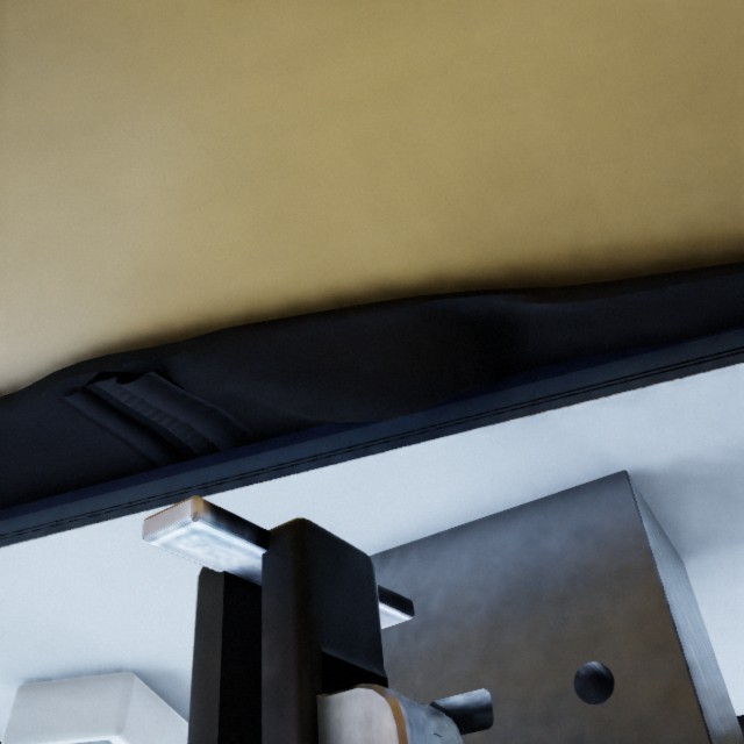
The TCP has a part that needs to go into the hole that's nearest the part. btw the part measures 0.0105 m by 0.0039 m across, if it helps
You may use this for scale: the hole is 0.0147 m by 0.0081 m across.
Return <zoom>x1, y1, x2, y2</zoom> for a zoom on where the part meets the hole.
<zoom>350, 544, 550, 744</zoom>
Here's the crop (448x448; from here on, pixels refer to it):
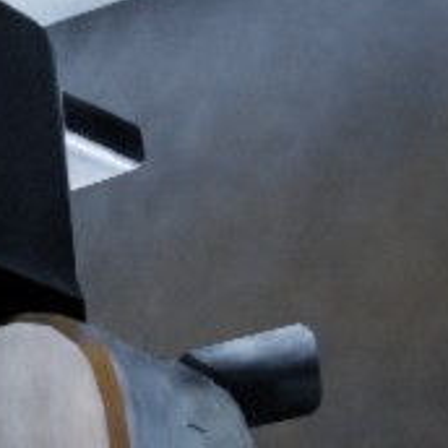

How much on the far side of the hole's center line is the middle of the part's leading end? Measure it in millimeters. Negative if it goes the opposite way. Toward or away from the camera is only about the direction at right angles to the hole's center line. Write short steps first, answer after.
Leading end at (94, 163), hole at (247, 382)
Gap along the axis ≈ 30.0 mm
Pushed straight in, it lands at (251, 278)
Its miss has a component of 47.5 px further from the camera
Scale that way ≈ 9.48 px/mm
Offset = 47.5 / 9.48 = 5.0 mm
Answer: +5.0

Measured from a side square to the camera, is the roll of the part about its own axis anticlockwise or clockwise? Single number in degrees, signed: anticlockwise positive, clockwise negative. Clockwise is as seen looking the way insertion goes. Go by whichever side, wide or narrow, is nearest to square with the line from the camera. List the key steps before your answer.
Across its leading end, its midline runs from (91, 140) to (97, 185)
Square to the camera, that would run from (103, 141) to (85, 185)
So it's rolled about 36° anticlockwise
Answer: +36

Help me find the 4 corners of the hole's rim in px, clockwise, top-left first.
(174, 355), (313, 320), (325, 411), (180, 444)

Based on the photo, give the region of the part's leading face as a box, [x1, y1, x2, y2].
[41, 122, 150, 203]

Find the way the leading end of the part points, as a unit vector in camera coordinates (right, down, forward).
[0.54, 0.46, 0.70]

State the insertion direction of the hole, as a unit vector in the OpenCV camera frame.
[0.52, 0.57, 0.63]

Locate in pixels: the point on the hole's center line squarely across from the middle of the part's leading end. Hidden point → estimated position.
(82, 276)
